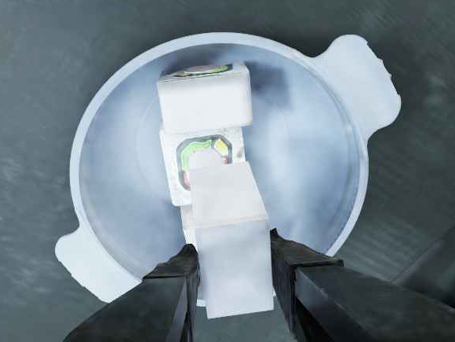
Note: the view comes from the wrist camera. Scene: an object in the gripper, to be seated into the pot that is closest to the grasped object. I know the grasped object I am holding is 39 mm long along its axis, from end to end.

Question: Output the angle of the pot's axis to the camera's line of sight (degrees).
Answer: 24°
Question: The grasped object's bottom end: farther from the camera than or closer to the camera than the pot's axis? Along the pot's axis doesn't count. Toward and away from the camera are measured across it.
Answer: farther
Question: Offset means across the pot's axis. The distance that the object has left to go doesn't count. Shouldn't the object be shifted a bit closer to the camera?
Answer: Yes
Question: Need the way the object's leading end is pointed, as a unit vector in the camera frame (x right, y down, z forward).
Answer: [-0.07, -0.46, 0.89]
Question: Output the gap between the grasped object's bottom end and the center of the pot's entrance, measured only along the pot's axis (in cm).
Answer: 1.2 cm
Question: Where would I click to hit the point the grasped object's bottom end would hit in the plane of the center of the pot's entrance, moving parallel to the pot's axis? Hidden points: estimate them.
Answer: [220, 193]
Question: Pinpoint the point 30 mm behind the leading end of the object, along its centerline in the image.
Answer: [232, 255]
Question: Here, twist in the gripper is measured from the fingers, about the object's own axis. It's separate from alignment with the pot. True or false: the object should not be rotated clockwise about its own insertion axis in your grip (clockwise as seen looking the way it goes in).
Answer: False
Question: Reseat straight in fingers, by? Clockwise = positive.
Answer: +3°
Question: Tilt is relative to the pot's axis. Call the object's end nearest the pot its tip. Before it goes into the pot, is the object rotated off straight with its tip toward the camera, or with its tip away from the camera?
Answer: It's rotated with its tip toward the camera.
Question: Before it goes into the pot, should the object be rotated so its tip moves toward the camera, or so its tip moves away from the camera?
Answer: It should be rotated so its tip moves away from the camera.
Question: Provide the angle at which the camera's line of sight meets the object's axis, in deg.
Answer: 33°
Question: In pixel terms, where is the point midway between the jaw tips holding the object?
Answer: [230, 248]
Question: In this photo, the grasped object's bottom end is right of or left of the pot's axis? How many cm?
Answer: left, 0.1 cm
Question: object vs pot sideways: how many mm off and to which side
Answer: 1 mm, left
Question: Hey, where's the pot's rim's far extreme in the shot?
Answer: [243, 299]
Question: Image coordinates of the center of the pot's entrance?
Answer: [220, 186]
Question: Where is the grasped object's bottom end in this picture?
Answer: [222, 205]
